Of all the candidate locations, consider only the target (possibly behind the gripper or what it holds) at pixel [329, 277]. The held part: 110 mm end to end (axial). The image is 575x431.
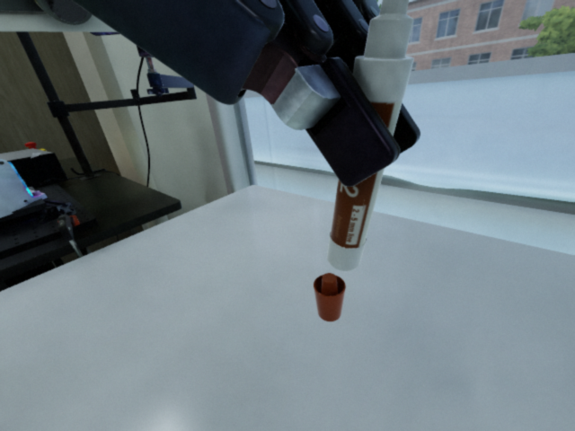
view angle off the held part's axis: 43.4°
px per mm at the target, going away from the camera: 1.2
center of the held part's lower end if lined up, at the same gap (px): (329,255)
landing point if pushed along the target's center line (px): (342,281)
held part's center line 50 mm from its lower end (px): (359,176)
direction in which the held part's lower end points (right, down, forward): [0.01, 0.79, 0.61]
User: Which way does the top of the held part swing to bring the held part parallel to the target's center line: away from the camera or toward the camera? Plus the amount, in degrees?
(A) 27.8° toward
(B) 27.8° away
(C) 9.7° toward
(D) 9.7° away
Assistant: D
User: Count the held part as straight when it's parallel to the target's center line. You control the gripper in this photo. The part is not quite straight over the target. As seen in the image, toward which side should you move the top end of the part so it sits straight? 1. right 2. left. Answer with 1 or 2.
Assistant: 2
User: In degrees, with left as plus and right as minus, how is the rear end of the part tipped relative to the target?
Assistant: -6.0°
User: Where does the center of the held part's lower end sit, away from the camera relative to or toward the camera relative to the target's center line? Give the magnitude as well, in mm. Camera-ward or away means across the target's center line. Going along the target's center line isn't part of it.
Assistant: toward, 2.6 mm
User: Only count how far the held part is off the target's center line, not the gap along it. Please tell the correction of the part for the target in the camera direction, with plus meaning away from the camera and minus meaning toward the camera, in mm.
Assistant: +2.6 mm
